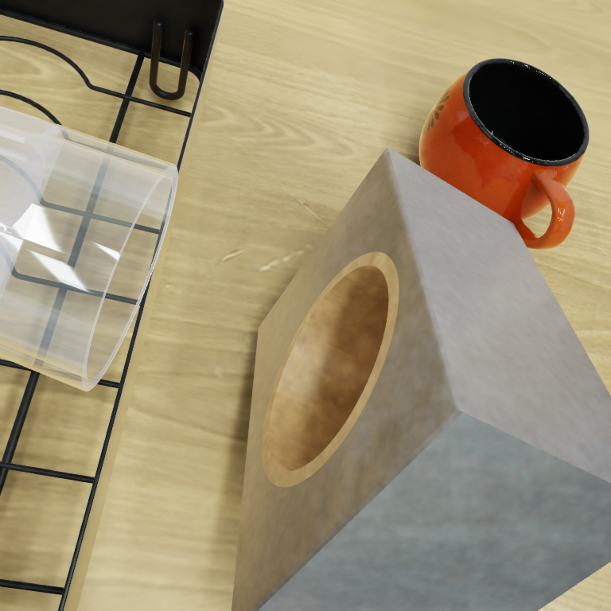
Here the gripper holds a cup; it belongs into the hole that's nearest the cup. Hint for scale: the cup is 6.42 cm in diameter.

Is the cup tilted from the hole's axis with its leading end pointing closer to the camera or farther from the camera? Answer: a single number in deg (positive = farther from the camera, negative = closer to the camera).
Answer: 5.9
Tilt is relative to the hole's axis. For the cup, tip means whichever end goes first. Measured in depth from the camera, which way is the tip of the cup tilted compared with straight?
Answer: Away from the camera
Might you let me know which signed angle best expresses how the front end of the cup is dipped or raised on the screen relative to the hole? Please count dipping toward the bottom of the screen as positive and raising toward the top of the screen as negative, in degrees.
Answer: -4.5°
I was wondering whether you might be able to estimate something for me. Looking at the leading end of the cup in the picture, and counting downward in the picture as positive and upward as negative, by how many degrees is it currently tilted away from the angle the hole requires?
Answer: -4.5°
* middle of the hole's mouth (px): [323, 364]
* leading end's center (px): [128, 275]
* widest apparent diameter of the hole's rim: 224 px
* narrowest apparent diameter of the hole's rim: 81 px
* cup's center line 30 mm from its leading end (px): [12, 232]
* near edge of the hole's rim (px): [366, 384]
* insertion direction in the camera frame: [0.85, 0.43, 0.30]
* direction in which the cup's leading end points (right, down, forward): [0.85, 0.34, 0.40]
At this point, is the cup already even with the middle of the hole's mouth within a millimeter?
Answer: no
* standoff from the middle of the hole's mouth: 61 mm
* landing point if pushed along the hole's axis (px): [321, 366]
